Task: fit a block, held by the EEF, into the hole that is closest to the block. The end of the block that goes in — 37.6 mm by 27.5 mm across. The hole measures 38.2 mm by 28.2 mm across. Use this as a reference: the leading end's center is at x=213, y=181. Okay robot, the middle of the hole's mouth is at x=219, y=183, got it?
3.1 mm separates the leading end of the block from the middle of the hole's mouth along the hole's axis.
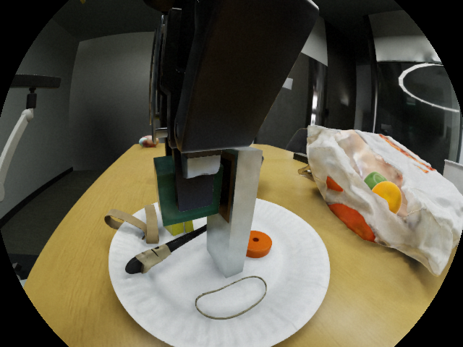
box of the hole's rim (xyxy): [210, 152, 231, 216]
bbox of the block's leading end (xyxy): [205, 150, 225, 213]
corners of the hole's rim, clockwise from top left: x=212, y=152, x=231, y=161, x=227, y=216, x=210, y=198
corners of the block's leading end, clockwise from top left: x=207, y=150, x=225, y=166, x=219, y=213, x=205, y=192
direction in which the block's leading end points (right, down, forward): [0.86, -0.13, 0.49]
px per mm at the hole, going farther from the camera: 0.6
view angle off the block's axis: 67 degrees
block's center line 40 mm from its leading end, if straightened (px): x=156, y=188
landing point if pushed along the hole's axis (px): x=217, y=181
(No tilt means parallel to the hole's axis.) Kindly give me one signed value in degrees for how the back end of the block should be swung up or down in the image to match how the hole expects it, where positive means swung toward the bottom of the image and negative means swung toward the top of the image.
-3°
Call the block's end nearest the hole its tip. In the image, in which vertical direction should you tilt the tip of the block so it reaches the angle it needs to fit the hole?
Down
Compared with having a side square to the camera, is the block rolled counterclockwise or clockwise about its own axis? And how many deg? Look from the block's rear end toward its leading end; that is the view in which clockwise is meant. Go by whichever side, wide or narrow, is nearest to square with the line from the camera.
clockwise, 34 degrees
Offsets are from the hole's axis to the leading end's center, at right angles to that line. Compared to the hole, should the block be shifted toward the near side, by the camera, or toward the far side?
Toward the near side, 3.1 mm.
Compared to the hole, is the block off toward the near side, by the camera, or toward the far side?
Toward the far side, 3.1 mm.
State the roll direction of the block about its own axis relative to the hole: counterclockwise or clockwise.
clockwise
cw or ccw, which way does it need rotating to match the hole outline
ccw
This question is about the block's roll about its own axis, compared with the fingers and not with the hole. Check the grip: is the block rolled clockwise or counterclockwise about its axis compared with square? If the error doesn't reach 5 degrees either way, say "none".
none
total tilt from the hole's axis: 3 degrees
